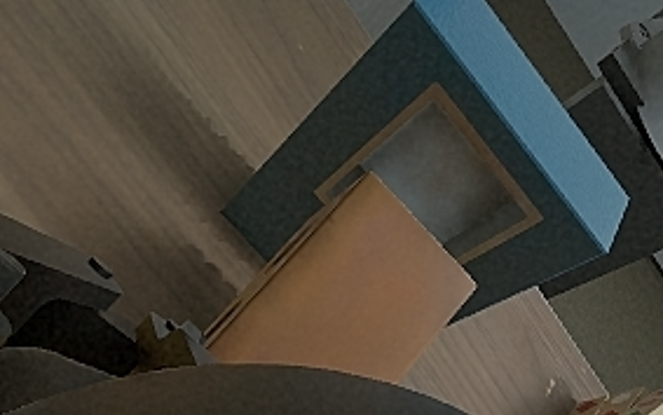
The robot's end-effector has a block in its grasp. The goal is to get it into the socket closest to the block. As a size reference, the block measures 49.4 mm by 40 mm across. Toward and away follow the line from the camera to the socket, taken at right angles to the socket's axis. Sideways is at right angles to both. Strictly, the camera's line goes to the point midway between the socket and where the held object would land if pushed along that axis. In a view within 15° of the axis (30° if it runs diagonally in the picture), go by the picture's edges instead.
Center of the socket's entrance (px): (418, 204)
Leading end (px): (386, 246)
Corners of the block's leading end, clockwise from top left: (311, 215), (371, 167), (480, 284), (397, 304)
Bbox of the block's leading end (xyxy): [311, 167, 480, 304]
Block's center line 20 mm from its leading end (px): (342, 297)
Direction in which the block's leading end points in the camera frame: [0.64, -0.74, 0.20]
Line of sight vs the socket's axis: 37.8°
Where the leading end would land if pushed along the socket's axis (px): (420, 203)

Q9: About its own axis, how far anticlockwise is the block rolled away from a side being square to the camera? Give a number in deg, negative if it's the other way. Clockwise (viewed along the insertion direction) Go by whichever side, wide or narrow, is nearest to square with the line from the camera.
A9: -10.5

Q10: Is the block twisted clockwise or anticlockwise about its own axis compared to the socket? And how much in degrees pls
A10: 1.5° anticlockwise

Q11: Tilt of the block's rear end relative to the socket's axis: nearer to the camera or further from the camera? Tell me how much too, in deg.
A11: 23.5° further

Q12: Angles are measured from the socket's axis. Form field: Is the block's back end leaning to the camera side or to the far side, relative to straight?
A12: The back end leans 23.5° to the far side.
